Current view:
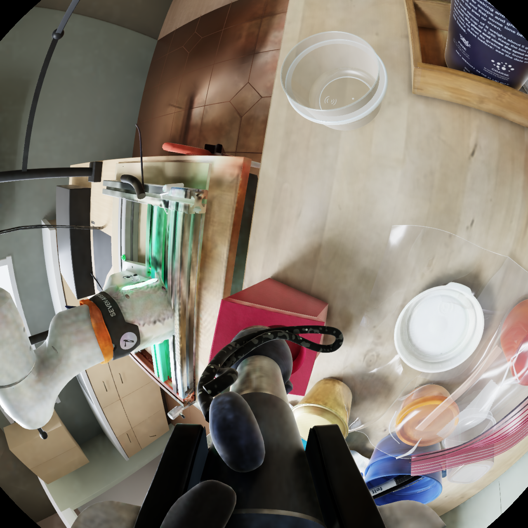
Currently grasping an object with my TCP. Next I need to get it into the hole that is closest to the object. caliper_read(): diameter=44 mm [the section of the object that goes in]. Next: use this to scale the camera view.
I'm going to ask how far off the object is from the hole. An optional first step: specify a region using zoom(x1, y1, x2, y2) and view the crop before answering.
zoom(140, 260, 400, 520)
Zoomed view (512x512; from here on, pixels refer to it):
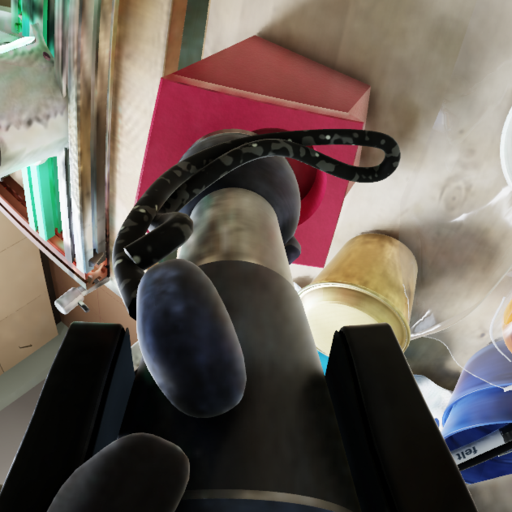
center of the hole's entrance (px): (271,181)
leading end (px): (233,183)
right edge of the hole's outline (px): (327,174)
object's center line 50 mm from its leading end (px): (234,233)
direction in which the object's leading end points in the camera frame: [-0.02, 0.09, 1.00]
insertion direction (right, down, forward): [-0.01, 0.09, 1.00]
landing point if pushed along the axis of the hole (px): (234,166)

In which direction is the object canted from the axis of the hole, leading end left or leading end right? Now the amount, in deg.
left, 1 degree

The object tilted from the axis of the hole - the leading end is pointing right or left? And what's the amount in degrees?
left, 1 degree

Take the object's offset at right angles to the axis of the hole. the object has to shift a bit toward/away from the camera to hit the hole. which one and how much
away, 8.4 mm

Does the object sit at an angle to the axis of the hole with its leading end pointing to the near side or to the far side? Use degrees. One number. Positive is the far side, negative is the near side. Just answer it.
0
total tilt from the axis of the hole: 1 degree
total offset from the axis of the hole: 0.0171 m
